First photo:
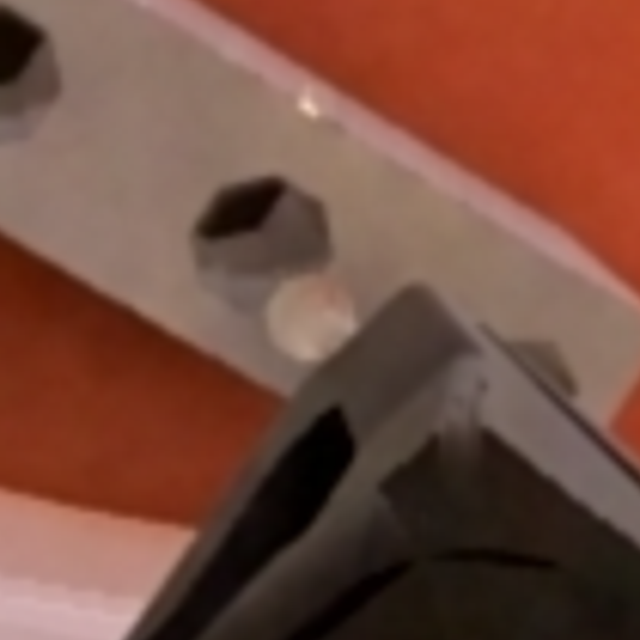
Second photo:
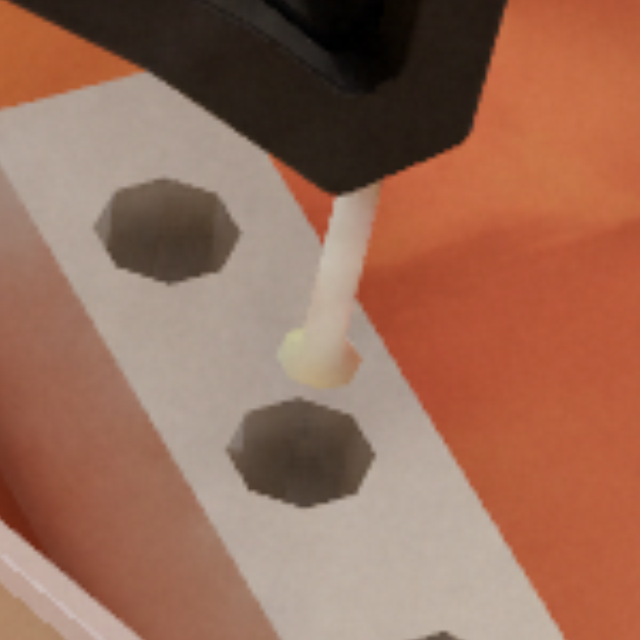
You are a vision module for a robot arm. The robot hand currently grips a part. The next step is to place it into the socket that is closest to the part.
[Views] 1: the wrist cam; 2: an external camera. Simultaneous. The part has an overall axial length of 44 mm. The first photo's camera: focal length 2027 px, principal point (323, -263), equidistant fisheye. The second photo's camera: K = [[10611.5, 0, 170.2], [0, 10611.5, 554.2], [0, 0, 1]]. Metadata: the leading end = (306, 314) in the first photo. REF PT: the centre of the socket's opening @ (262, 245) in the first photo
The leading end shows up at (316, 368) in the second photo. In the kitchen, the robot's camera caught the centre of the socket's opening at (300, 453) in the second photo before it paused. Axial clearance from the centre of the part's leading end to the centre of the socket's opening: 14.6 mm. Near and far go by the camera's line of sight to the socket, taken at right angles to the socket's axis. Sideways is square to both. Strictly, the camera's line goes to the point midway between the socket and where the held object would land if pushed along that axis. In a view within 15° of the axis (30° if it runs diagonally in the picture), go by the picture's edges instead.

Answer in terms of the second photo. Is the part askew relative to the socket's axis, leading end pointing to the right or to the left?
left
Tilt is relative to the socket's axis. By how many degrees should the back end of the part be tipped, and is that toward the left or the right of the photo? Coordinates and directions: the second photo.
5°, toward the left.
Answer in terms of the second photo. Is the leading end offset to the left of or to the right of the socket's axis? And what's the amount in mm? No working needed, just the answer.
0.4 mm right
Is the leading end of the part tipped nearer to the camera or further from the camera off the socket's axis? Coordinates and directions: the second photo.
nearer
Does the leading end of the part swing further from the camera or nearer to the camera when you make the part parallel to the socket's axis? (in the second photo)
further
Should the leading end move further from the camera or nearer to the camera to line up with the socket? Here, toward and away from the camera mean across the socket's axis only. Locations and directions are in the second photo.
further
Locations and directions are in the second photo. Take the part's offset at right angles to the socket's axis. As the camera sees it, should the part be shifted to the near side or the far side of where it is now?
the far side
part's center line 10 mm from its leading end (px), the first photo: (332, 337)
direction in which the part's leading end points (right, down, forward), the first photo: [-0.22, 0.08, 0.97]
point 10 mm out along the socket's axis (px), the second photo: (310, 381)
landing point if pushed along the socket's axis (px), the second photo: (302, 473)
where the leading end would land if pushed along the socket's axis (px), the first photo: (277, 265)
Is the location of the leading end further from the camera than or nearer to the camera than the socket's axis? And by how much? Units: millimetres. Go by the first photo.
2.6 mm further
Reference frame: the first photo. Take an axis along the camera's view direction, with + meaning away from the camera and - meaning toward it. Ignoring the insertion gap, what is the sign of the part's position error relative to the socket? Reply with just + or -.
+
